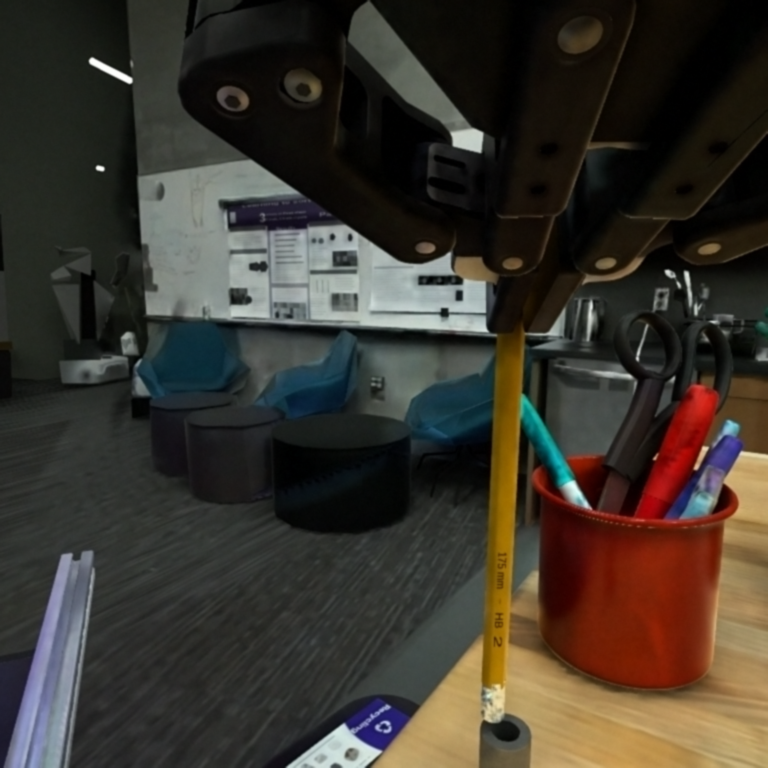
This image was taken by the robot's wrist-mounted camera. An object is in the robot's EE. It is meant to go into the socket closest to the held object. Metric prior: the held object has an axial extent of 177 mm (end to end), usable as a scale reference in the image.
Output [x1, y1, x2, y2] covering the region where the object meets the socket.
[410, 608, 570, 768]
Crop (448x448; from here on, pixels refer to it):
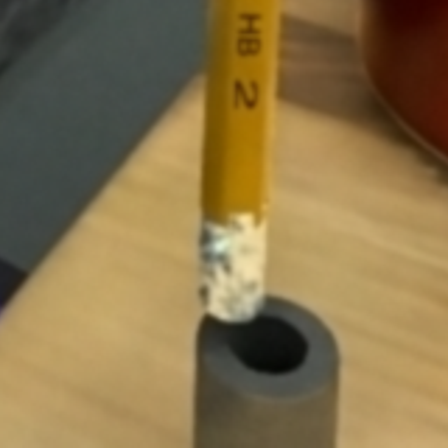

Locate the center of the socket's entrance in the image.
[267, 343]

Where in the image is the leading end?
[231, 298]

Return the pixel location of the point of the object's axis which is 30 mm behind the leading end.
[241, 69]

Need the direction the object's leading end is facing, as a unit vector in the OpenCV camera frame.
[0.00, 0.98, 0.20]

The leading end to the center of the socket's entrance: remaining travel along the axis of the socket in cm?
0.4 cm

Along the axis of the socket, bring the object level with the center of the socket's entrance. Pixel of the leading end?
[230, 328]

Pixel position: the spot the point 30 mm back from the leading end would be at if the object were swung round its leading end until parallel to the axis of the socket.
[237, 65]

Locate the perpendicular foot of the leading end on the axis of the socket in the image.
[268, 313]

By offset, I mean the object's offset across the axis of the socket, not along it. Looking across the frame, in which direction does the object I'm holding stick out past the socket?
To the left.

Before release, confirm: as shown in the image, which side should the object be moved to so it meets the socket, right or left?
Right

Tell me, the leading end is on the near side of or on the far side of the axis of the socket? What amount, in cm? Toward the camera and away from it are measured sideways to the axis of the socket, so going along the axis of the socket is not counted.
Far side, 0.2 cm
